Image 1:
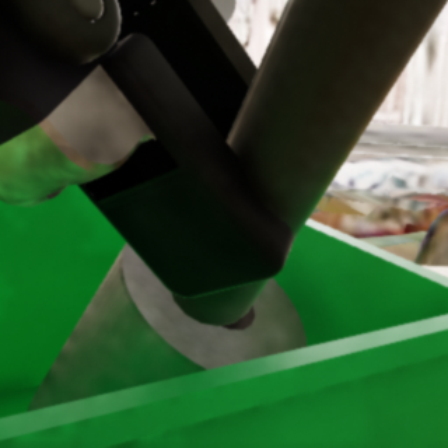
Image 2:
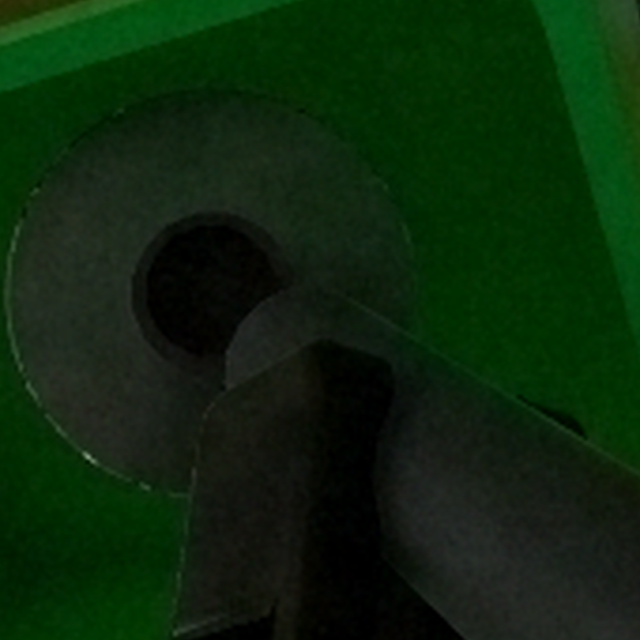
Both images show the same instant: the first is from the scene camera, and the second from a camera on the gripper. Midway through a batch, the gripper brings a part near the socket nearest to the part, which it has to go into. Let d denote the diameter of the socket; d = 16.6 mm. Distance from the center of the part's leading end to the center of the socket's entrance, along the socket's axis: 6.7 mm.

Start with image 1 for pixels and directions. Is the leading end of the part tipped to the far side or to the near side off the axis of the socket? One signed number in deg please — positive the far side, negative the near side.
22.1
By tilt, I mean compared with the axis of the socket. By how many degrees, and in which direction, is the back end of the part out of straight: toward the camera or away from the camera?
22.1°, toward the camera
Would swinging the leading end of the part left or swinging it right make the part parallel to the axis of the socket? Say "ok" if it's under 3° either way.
Left
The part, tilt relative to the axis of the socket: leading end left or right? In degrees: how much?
Right, 3.8°
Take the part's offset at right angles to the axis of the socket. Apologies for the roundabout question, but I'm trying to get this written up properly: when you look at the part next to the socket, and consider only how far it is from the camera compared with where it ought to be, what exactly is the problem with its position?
It's too close to the camera
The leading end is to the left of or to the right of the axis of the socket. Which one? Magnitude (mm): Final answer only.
Left, 2.1 mm
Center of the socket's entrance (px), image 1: [218, 297]
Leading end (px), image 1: [209, 290]
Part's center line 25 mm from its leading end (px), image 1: [254, 206]
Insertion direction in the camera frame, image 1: [-0.51, 0.77, 0.39]
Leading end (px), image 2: [296, 360]
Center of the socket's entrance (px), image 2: [213, 293]
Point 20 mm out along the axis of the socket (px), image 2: [215, 295]
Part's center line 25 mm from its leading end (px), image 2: [409, 448]
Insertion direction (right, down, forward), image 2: [-0.07, 0.01, 1.00]
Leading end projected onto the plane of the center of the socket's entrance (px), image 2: [292, 357]
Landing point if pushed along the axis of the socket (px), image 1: [191, 315]
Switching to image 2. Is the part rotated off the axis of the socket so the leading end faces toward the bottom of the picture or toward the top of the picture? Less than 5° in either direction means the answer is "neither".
Up
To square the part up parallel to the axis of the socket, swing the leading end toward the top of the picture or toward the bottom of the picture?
Down
